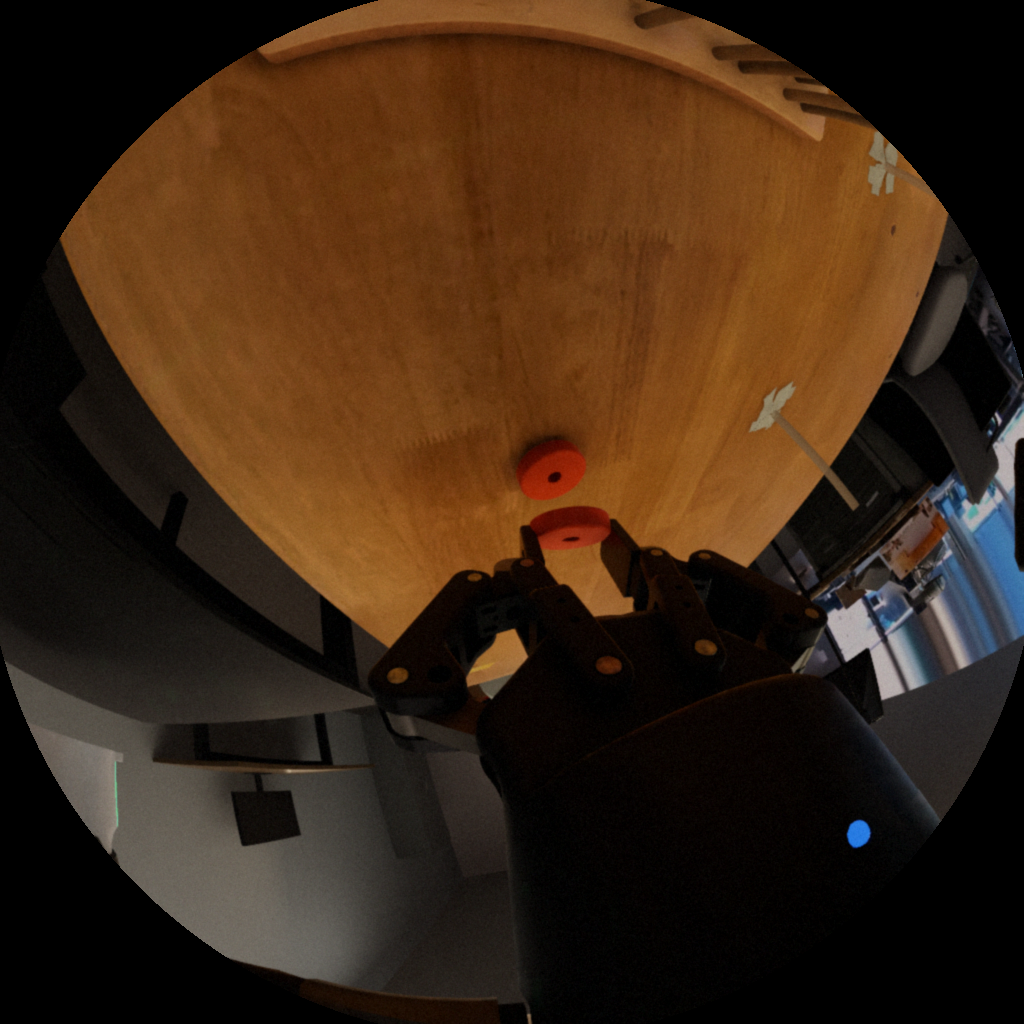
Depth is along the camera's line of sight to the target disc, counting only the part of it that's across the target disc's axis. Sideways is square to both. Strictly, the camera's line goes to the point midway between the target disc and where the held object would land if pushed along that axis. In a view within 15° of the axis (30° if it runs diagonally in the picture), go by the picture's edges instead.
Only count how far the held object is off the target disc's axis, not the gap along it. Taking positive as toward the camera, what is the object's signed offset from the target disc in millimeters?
+6 mm

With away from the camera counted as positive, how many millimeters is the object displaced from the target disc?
-6 mm

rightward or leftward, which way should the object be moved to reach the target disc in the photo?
rightward

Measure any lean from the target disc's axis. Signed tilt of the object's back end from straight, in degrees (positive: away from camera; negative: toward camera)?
+11°

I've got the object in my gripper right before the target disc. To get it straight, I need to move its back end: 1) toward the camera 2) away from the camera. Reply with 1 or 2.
1

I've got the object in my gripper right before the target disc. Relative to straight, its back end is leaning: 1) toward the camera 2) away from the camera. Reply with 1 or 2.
2

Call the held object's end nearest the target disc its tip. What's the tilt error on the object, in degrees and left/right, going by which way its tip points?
18° right
